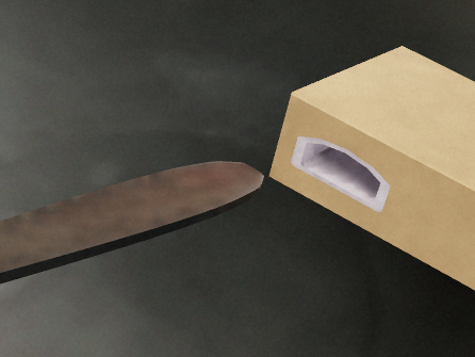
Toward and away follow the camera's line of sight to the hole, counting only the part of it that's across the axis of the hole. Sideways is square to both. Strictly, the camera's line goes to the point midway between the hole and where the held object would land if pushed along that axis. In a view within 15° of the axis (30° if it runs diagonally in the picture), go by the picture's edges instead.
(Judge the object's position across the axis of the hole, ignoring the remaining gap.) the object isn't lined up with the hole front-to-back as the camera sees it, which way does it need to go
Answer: forward, toward the camera
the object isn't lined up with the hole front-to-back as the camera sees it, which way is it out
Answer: back, away from the camera
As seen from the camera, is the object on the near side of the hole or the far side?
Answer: far
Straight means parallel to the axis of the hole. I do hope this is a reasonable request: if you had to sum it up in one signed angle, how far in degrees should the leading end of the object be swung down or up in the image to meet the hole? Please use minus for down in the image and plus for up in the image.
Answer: +6°
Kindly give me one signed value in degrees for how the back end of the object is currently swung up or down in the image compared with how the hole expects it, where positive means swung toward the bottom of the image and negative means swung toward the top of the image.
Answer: -6°
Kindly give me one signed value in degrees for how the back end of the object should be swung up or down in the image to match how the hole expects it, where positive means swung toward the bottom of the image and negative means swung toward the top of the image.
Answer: +6°
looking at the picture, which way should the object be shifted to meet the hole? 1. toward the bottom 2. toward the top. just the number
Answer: 1
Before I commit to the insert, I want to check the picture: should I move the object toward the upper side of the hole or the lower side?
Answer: Move it toward the lower side in the picture.
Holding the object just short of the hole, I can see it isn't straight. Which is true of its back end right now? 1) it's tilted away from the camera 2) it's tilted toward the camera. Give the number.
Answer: 2
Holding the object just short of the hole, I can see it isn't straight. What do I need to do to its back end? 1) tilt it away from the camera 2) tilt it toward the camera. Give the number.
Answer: 1
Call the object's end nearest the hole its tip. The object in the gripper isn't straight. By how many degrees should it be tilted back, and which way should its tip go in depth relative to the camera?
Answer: 8°, tip toward the camera
